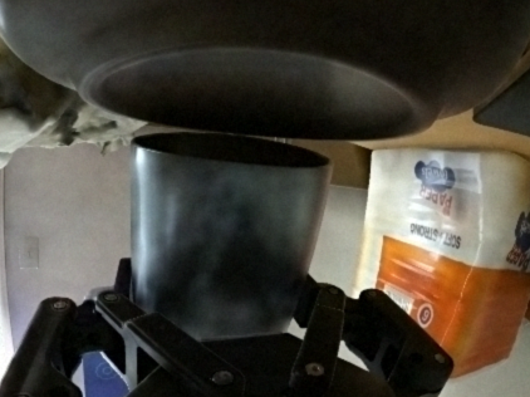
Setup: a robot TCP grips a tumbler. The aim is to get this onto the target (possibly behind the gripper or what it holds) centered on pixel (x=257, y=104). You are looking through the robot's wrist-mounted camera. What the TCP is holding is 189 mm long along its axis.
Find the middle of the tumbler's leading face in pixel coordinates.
[232, 144]
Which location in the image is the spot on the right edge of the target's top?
[396, 125]
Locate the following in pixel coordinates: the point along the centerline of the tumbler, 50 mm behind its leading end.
[220, 256]
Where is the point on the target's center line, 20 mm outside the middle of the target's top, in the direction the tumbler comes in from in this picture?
[254, 169]
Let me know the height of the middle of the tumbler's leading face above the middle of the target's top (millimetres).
10 mm
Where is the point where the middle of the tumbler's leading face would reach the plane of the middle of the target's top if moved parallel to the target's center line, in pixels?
[234, 120]
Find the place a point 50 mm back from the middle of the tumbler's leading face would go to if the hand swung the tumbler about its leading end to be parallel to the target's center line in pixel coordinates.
[221, 266]
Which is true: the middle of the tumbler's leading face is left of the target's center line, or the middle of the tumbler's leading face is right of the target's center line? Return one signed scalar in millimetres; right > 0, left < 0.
-8
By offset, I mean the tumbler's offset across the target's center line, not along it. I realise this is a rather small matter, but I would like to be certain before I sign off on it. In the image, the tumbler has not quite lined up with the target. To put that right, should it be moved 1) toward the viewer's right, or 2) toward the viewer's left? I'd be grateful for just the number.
1
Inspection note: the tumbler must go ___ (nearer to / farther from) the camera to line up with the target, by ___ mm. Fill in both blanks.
Nearer to, 31 mm
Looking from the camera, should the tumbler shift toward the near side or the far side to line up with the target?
Near side
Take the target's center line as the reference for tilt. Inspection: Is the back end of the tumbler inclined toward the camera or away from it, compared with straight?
The back end is inclined 13° away from the camera.
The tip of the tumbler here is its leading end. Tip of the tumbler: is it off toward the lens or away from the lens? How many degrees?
Toward the lens, 13°
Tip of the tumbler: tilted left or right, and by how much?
Right by 2°
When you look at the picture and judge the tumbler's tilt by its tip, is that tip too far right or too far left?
The tip is too far right.
